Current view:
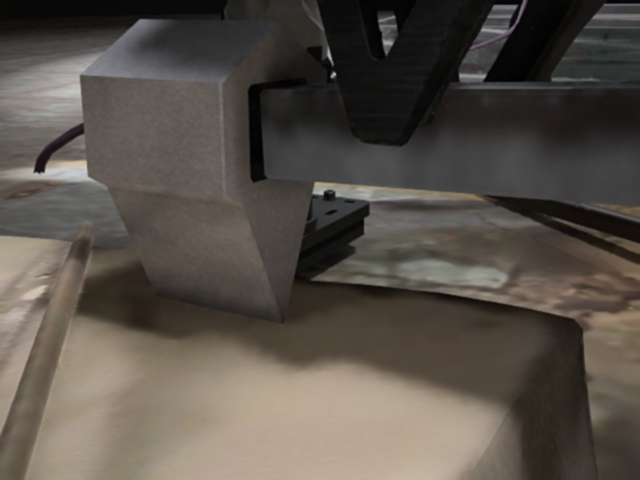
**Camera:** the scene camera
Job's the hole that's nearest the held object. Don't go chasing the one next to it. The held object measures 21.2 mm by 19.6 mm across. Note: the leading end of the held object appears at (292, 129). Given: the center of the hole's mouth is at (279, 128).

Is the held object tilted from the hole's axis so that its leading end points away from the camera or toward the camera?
Away
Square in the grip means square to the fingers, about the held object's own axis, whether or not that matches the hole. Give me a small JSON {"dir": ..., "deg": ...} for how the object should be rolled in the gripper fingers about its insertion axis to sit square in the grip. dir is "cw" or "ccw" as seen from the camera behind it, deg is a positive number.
{"dir": "cw", "deg": 21}
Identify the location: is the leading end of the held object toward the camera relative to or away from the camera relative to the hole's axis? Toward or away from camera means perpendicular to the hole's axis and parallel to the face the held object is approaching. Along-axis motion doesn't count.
Away
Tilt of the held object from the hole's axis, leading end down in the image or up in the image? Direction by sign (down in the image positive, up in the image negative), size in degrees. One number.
2
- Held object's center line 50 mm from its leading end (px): (490, 136)
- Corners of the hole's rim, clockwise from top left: (247, 85), (307, 76), (308, 166), (250, 183)
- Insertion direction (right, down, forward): [-0.84, -0.14, 0.52]
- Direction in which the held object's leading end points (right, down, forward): [-0.79, -0.10, 0.60]
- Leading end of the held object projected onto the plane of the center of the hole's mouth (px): (286, 129)
